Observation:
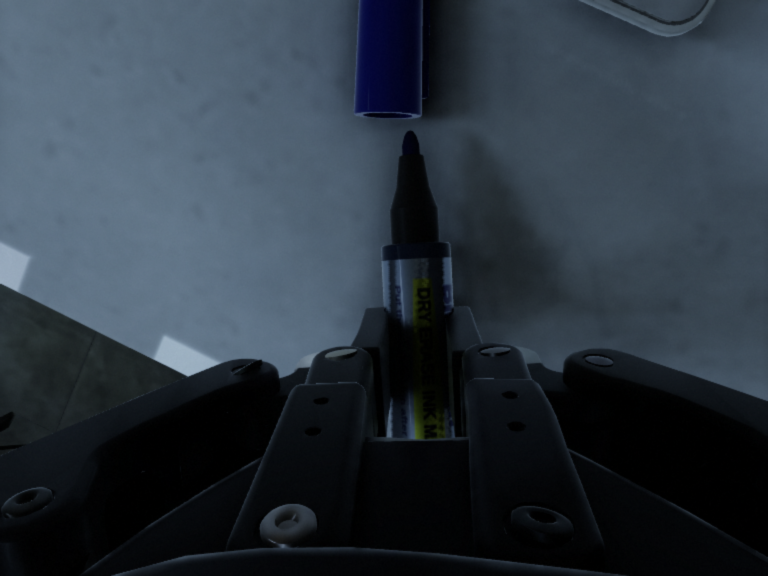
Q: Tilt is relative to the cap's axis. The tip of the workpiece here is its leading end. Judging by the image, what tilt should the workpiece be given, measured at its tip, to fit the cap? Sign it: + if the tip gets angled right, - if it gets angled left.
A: 4.6°
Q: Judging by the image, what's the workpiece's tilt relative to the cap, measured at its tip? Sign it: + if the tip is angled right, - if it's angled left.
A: -4.6°
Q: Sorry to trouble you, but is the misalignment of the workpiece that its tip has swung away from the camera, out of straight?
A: Yes
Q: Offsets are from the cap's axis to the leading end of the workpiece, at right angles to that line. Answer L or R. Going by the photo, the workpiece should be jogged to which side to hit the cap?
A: L
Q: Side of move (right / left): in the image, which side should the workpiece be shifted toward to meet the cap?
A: Left
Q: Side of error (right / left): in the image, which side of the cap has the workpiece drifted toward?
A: Right
